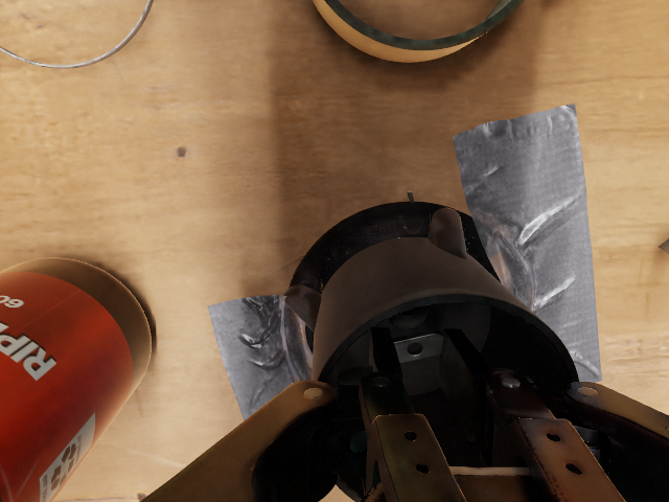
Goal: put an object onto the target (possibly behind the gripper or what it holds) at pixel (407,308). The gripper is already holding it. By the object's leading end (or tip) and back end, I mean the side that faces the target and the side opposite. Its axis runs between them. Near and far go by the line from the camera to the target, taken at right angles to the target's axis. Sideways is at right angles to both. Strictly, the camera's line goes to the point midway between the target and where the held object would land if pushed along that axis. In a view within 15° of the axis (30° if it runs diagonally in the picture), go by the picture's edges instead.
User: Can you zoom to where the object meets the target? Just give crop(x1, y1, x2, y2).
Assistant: crop(340, 260, 470, 390)
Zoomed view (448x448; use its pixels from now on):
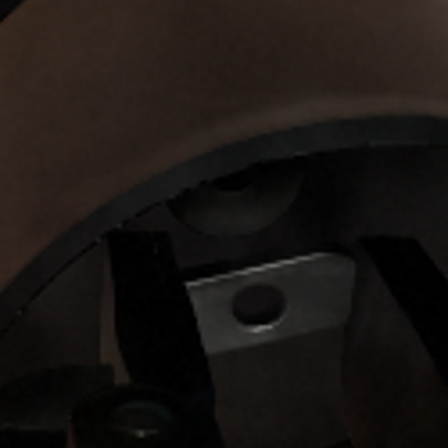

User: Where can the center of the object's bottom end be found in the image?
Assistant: (253, 291)

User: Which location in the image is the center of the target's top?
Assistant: (233, 164)

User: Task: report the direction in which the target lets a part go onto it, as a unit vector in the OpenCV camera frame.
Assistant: [-0.01, -0.26, 0.97]

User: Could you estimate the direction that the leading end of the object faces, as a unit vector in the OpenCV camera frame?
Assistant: [0.00, -0.36, 0.93]

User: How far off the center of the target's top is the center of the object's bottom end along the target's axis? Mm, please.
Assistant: 21.0 mm

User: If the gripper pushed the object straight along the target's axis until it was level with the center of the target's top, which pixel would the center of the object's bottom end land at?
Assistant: (221, 212)

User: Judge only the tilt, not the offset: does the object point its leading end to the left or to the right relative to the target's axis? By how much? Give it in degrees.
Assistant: 3.1° right

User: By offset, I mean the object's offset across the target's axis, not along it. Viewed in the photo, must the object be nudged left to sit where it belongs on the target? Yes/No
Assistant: No

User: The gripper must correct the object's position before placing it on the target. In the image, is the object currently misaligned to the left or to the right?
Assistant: To the left

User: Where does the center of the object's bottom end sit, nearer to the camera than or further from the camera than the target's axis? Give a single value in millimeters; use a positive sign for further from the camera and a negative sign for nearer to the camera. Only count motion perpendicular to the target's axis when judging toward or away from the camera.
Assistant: 5.2

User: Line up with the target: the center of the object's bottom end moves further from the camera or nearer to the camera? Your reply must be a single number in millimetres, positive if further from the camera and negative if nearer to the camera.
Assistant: -5.2
